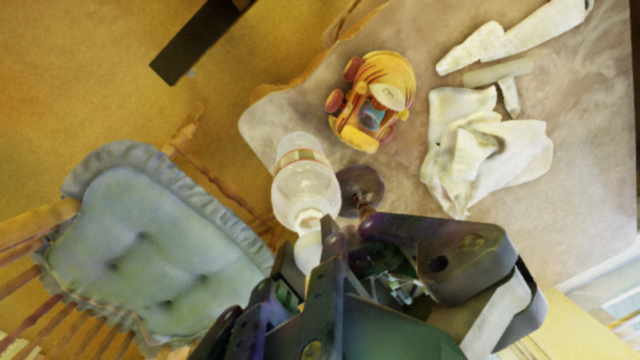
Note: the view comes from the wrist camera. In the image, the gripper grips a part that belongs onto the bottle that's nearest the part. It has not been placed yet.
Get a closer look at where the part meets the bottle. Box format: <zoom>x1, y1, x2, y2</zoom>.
<zoom>270, 170, 370, 270</zoom>
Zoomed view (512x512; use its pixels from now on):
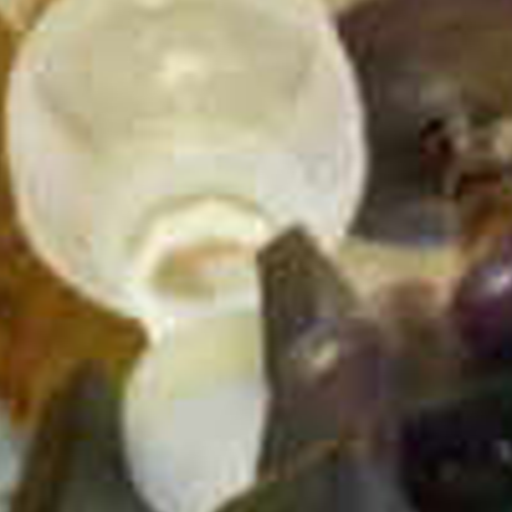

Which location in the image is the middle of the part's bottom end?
(237, 404)

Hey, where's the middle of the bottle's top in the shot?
(211, 293)

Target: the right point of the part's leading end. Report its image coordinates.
(349, 383)

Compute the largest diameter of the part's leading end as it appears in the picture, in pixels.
230 px

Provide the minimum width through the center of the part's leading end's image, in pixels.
184 px

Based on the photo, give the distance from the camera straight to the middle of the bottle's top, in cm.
19.1 cm

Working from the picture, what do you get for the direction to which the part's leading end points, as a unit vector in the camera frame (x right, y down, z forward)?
[-0.13, -0.39, 0.91]

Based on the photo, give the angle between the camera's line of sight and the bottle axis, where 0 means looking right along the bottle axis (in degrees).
34°

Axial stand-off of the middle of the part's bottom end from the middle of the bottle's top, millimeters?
29.6 mm

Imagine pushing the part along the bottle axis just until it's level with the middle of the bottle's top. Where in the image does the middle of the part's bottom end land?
(215, 271)

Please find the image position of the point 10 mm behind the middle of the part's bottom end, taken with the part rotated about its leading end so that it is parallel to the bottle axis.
(246, 460)

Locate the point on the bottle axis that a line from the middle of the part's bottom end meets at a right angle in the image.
(232, 429)

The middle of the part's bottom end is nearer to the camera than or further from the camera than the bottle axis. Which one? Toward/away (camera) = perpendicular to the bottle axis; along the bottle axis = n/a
nearer

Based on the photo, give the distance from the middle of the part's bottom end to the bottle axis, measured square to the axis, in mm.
3.8 mm
